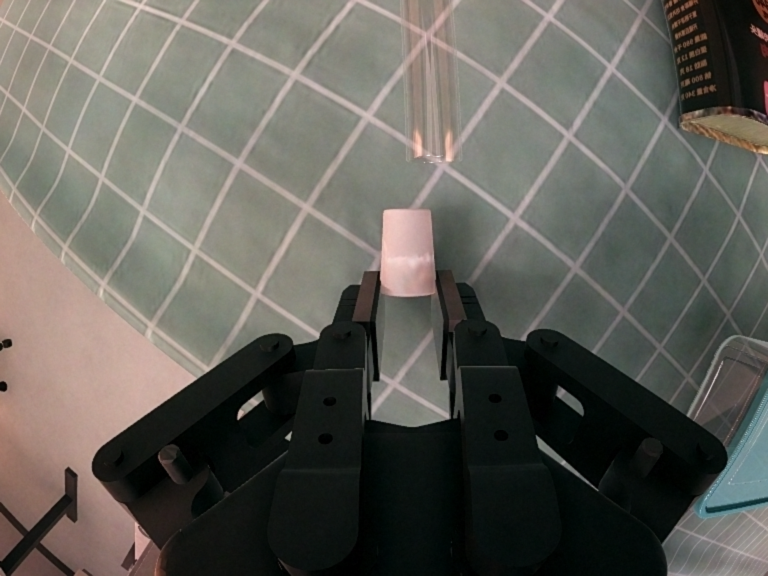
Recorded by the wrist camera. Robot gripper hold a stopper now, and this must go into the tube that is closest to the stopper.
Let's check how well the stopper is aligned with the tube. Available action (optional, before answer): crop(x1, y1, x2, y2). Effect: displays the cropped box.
crop(300, 110, 510, 320)
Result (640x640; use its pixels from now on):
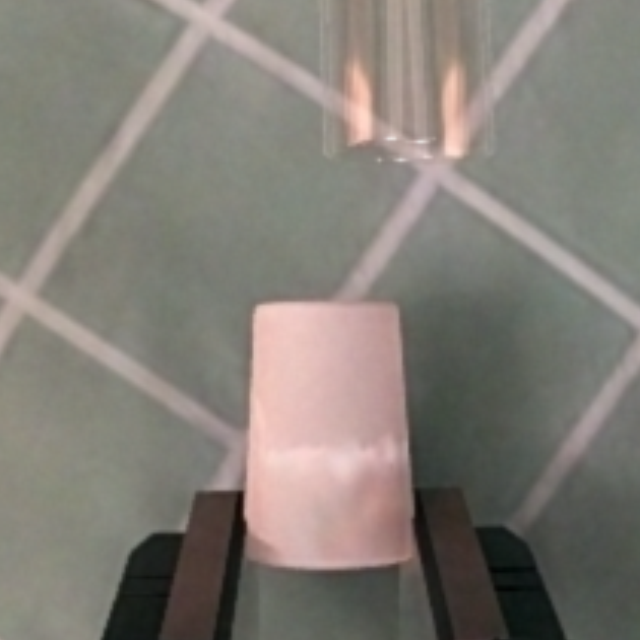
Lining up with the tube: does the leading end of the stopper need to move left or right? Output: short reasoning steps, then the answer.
Leading end at (326, 303), tube at (409, 154)
Gap along the axis ≈ 17.3 mm
Pushed straight in, it lands at (322, 148)
Its miss has a component of 86.8 px left
Scale that way ≈ 8.86 px/mm
Offset = 86.8 / 8.86 = 9.8 mm
Answer: right
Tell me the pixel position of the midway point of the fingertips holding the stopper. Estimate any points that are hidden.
(330, 587)
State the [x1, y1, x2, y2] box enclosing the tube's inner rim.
[331, 145, 487, 162]
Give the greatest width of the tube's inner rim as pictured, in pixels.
156 px
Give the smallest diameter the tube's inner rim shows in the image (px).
17 px
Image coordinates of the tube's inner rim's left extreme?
(331, 155)
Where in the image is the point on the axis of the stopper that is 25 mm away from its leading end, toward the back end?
(329, 527)
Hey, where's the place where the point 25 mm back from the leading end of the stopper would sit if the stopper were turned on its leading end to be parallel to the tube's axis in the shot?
(330, 524)
